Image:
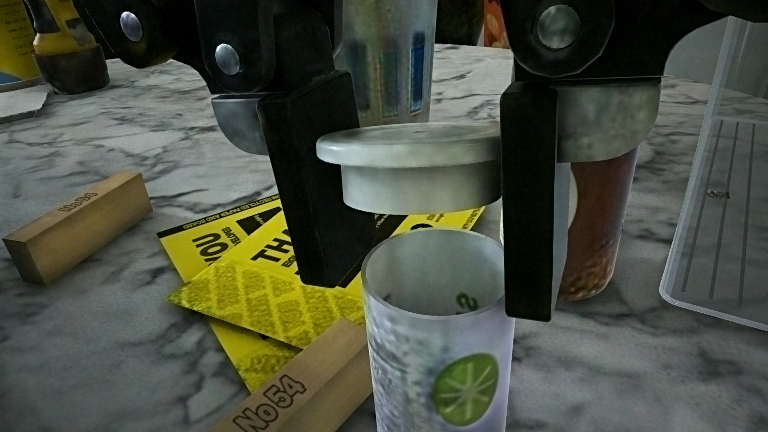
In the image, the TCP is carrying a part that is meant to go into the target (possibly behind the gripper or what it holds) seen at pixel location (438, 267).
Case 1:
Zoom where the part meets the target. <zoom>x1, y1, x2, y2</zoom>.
<zoom>260, 50, 630, 420</zoom>
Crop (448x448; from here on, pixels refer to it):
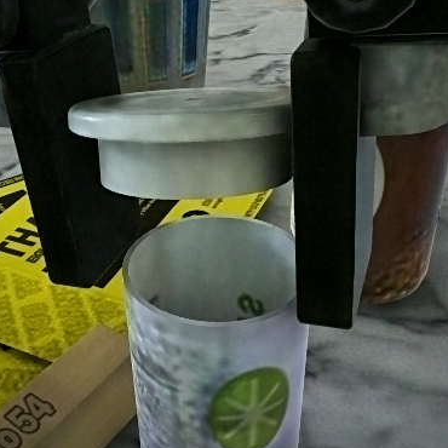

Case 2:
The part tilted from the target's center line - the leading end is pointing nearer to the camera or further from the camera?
Nearer

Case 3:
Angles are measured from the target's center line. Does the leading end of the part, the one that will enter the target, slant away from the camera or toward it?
toward

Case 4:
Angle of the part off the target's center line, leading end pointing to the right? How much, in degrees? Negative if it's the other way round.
1

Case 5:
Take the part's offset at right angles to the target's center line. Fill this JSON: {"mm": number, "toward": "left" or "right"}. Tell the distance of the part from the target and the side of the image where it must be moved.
{"mm": 2.9, "toward": "right"}

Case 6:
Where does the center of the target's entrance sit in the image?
(216, 263)

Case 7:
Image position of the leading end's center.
(195, 174)

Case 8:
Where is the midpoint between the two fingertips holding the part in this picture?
(209, 275)

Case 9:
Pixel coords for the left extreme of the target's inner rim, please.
(127, 263)

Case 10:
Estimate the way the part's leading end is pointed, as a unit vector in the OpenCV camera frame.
[0.05, 0.96, 0.26]

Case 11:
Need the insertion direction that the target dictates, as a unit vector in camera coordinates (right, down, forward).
[0.06, 0.87, 0.49]

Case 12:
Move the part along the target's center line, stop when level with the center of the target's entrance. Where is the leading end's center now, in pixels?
(197, 264)

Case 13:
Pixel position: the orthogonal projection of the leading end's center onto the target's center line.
(215, 173)

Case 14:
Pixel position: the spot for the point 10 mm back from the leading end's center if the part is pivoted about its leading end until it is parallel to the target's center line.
(194, 109)
